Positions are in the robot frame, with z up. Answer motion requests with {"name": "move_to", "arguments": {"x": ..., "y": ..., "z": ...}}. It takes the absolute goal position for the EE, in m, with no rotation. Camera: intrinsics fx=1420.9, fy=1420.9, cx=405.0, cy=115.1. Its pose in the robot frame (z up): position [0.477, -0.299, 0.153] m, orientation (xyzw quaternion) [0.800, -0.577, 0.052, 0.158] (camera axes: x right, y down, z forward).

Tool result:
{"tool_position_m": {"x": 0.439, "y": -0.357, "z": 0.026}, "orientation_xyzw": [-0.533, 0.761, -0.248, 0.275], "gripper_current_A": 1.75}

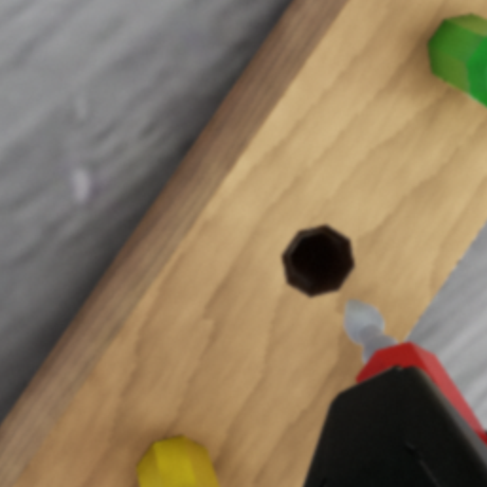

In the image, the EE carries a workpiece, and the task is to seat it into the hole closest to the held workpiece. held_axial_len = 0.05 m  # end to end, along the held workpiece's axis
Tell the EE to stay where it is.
{"name": "move_to", "arguments": {"x": 0.439, "y": -0.357, "z": 0.026}}

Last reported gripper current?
1.75 A

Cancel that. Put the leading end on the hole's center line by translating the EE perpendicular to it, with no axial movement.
{"name": "move_to", "arguments": {"x": 0.440, "y": -0.355, "z": 0.026}}
